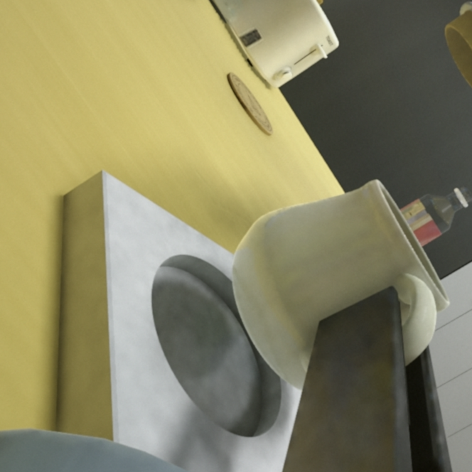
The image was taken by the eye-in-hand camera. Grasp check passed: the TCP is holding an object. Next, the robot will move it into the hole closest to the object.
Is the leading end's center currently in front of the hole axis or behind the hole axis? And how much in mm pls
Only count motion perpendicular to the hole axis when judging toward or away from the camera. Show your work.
Leading end at (276, 318), hole at (224, 338)
Gap along the axis ≈ 19.5 mm
Pushed straight in, it lands at (240, 340)
Its miss has a component of 13.3 px away from the viewer
Scale that way ≈ 1.1 px/mm
Offset = 13.3 / 1.1 = 12.1 mm
Answer: Behind, 12.1 mm
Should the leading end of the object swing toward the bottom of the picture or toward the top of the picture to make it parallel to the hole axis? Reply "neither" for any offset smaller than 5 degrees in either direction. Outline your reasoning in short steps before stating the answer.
Leading end at (276, 318)
50 mm back along its center line: (371, 264)
If it were straight, that would be at (371, 262)
The difference has a component of 2.0 px toward the bottom of the picture
At about 2.29 px/mm, that's 2.0 / 2.29 = 0.9 mm
Its rear end leans asin(0.9 / 50) = 1° that way, so its leading end points toward the top of the picture
Answer: neither
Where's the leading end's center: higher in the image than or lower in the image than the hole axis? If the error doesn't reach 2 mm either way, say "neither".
Lower
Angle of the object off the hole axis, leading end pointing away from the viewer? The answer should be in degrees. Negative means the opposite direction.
2
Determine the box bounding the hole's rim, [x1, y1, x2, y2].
[151, 254, 281, 436]
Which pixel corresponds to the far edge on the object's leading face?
(298, 305)
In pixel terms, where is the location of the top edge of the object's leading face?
(242, 254)
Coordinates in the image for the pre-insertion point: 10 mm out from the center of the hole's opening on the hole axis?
(244, 326)
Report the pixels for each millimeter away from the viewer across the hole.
1.2
